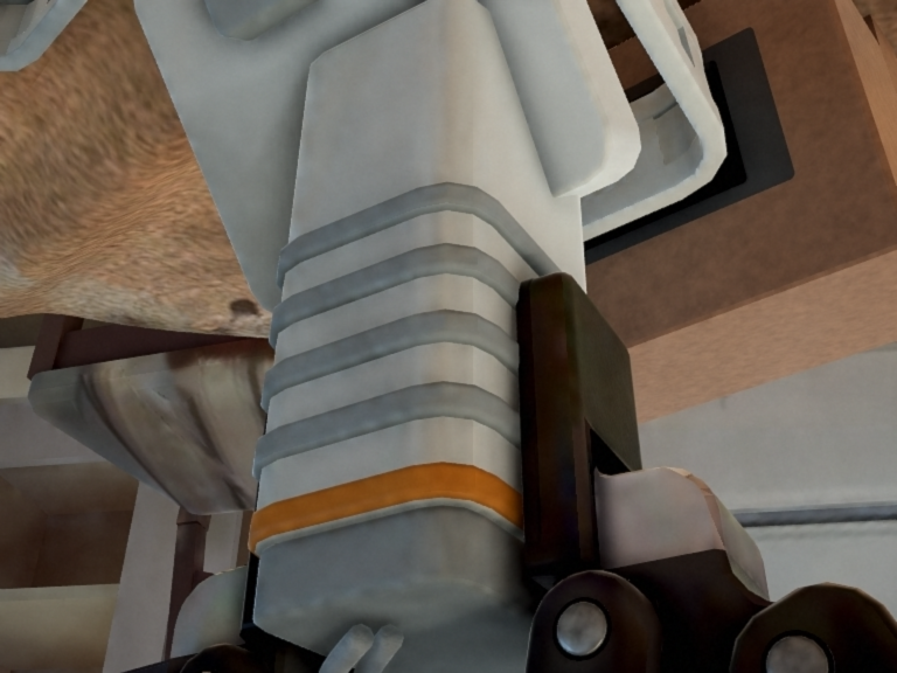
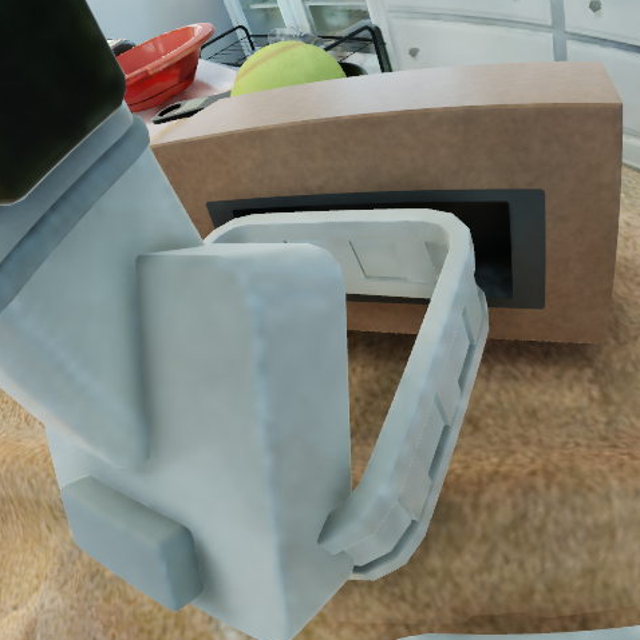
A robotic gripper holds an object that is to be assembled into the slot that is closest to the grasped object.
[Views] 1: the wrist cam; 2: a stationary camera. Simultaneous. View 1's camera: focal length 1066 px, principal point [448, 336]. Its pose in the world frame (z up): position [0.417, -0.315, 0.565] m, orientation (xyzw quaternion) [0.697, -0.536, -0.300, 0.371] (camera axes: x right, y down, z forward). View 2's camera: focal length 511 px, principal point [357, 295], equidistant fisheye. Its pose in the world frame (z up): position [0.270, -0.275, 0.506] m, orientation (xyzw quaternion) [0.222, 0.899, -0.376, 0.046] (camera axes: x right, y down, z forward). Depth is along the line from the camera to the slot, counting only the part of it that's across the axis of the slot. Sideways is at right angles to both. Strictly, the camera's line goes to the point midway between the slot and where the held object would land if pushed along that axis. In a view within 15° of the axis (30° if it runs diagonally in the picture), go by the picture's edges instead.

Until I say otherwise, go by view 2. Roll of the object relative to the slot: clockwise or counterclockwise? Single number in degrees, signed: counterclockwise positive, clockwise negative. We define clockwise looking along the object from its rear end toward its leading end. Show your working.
Across its leading end, its midline runs from [259, 248] to [462, 250]
Matched to the slot, that would run from [256, 243] to [463, 256]
So it's rolled about 4° counterclockwise
Final answer: 4
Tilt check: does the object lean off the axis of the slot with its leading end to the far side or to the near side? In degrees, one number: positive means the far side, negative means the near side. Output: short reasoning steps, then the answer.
If it were straight, the object would be seen about 39° from end-on
It's seen about 51° from end-on
Its rear end leans 51 - 39 = 12° to the far side, so its leading end points to the near side
Final answer: -12
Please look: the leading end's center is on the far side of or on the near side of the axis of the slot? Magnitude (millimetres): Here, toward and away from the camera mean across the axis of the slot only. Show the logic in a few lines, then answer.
View 2: leading end at [349, 248], slot at [366, 251]
View 1: leading end at [559, 201], slot at [561, 197]
Let g be the gap along the axis, d the offset away from view 2's camera, and s the offset to the right in view 2
s ≈ -4.1 mm
In view 2 it looks 1.5 mm out along the axis: 0.62 g + 0.78 d + 0.02 s = 1.5
In view 1 it looks 0.9 mm across the axis (down is positive): -0.96 d + 0.28 s = 0.9
Solving: g = 5.2 mm, d = -2.1 mm
Final answer: near side, 2.1 mm
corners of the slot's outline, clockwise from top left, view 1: [413, 209], [715, 58], [748, 181], [426, 319]
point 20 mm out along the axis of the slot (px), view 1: [510, 160]
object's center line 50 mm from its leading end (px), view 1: [430, 43]
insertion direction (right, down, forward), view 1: [0.60, 0.27, 0.76]
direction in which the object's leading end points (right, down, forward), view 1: [0.53, 0.46, 0.71]
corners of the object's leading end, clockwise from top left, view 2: [239, 213], [450, 206], [472, 289], [278, 279]
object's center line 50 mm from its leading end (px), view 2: [263, 412]
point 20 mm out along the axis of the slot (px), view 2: [341, 295]
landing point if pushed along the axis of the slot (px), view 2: [356, 238]
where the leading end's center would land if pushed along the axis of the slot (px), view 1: [572, 210]
